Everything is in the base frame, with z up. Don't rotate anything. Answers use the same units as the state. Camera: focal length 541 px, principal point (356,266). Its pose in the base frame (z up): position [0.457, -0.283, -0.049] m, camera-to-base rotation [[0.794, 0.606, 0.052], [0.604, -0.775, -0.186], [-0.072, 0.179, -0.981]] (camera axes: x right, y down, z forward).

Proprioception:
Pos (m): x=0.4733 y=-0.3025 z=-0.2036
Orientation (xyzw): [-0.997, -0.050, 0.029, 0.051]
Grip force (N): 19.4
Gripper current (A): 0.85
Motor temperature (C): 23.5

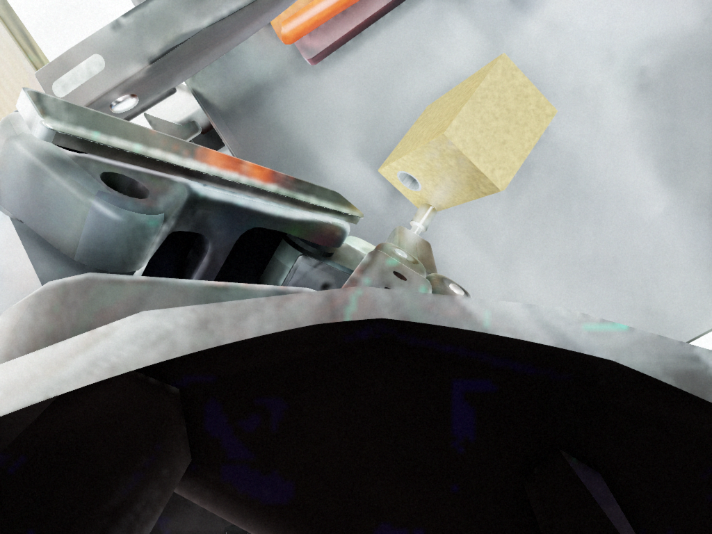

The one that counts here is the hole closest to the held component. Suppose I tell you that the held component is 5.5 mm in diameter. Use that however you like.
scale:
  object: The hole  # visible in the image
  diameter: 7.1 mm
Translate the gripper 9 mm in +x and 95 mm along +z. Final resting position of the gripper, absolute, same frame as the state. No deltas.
x=0.4823 y=-0.3025 z=-0.1086
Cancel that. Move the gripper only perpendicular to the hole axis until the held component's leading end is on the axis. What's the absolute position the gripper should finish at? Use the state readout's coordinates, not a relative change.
x=0.4632 y=-0.3005 z=-0.1998
